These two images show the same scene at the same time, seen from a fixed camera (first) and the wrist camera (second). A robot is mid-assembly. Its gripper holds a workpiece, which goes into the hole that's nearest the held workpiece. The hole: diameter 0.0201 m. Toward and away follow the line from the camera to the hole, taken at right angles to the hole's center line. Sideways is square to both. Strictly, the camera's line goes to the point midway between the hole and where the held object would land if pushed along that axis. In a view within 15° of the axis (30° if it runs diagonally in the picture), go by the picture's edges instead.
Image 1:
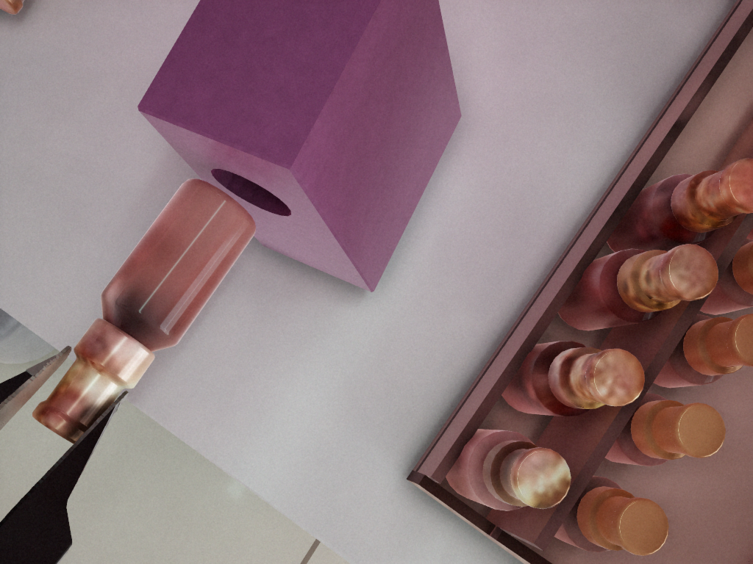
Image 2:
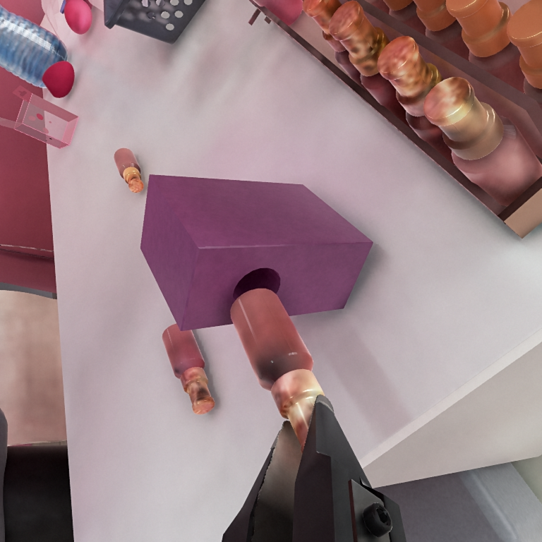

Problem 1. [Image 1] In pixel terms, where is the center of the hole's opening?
(251, 193)
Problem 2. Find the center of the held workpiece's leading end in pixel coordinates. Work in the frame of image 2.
(253, 304)
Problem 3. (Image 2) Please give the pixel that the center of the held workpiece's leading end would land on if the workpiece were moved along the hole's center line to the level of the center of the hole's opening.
(247, 296)
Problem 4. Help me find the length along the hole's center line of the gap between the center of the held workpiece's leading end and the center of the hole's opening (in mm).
5.1
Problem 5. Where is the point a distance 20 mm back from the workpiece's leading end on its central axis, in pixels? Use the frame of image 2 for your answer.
(273, 345)
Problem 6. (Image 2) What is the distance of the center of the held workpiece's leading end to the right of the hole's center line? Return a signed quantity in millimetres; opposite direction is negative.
-4.6
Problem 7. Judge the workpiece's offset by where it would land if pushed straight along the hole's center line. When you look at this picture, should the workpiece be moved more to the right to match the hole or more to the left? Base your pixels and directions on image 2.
right
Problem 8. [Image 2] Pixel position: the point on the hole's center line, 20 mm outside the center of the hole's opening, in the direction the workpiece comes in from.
(283, 323)
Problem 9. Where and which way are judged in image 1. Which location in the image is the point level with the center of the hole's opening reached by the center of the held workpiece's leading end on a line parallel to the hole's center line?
(234, 182)
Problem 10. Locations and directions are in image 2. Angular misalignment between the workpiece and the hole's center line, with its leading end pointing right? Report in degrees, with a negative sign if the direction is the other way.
7
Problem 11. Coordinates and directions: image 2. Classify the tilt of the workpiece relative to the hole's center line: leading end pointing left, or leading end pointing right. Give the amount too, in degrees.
7° right
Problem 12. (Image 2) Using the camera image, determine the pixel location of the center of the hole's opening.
(257, 289)
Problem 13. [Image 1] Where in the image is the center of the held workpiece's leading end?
(224, 201)
